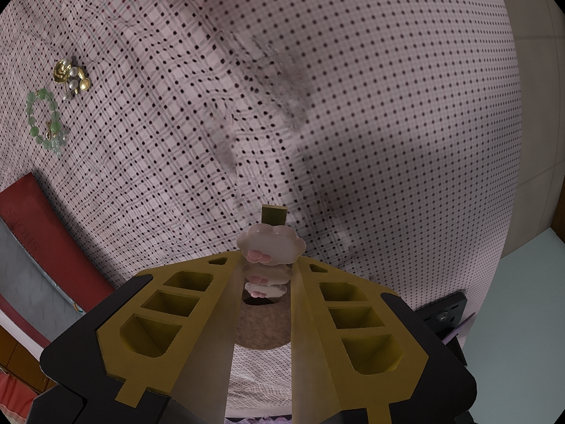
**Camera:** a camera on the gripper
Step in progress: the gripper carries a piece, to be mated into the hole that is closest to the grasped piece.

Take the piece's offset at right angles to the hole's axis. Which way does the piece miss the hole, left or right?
right

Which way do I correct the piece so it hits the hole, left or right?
left

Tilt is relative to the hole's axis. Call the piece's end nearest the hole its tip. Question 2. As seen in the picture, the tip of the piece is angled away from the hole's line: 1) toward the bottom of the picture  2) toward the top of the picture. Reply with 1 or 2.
1

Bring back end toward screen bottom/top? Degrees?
Toward screen bottom, 5°

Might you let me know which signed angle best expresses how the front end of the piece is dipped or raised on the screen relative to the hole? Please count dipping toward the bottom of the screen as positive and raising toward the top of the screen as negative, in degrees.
+5°
